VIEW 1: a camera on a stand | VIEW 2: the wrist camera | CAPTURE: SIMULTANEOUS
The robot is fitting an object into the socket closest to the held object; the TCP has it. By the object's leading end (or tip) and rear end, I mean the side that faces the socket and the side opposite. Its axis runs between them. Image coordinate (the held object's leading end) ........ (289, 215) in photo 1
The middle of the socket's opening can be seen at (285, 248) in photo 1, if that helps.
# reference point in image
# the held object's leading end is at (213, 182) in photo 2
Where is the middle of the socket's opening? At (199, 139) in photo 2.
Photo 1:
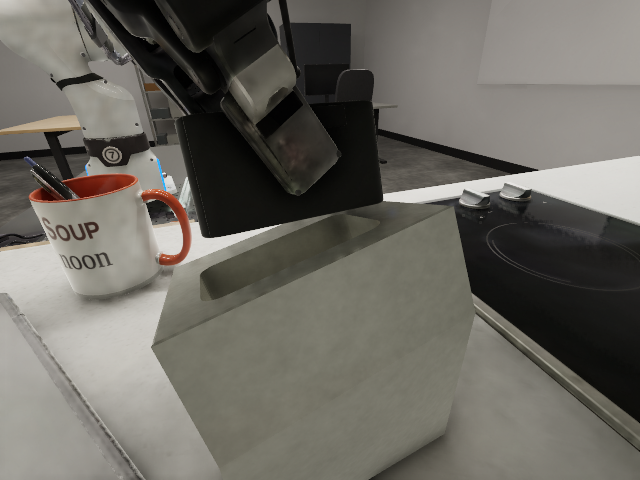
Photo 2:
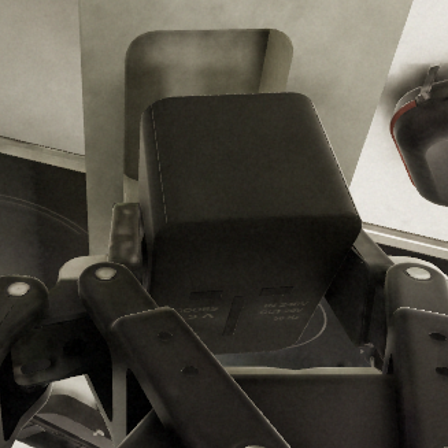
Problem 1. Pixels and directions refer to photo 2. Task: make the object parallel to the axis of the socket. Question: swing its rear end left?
No
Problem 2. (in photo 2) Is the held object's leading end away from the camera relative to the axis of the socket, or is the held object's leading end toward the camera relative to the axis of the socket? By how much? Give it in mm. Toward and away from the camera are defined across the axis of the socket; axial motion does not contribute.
8.1 mm away
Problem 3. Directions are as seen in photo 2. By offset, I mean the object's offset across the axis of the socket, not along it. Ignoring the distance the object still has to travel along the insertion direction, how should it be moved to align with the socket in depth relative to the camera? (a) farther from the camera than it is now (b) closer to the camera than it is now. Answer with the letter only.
b
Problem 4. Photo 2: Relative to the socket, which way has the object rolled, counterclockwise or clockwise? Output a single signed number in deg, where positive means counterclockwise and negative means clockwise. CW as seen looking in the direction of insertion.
+1
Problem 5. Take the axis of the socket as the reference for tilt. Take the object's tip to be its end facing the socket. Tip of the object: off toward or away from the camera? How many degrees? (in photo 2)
Toward, 10°
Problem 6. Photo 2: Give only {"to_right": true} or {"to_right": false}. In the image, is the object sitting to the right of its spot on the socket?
{"to_right": true}
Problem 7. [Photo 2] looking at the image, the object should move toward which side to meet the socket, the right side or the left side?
the left side
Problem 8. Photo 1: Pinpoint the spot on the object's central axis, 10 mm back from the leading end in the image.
(285, 192)
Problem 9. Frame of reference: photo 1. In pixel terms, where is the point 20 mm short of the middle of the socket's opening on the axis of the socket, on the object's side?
(269, 205)
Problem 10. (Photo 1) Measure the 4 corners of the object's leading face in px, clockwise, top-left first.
(200, 227), (342, 199), (392, 201), (202, 241)
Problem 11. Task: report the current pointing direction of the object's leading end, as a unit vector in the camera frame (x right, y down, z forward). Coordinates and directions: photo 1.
[0.16, 0.97, 0.21]
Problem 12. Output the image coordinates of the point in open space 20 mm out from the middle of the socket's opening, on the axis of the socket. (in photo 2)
(210, 179)
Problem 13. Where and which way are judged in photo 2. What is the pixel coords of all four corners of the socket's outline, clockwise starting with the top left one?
(125, 30), (298, 28), (256, 221), (123, 225)
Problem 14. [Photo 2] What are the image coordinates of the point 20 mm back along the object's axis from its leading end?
(225, 235)
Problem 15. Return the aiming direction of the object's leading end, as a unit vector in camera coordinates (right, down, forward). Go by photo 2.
[-0.05, -0.75, 0.66]
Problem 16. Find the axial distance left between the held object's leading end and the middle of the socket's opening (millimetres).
12.6
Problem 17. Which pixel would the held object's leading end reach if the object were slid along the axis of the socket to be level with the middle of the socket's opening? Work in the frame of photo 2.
(207, 157)
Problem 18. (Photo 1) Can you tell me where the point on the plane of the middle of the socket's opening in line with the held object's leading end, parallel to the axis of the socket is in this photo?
(299, 240)
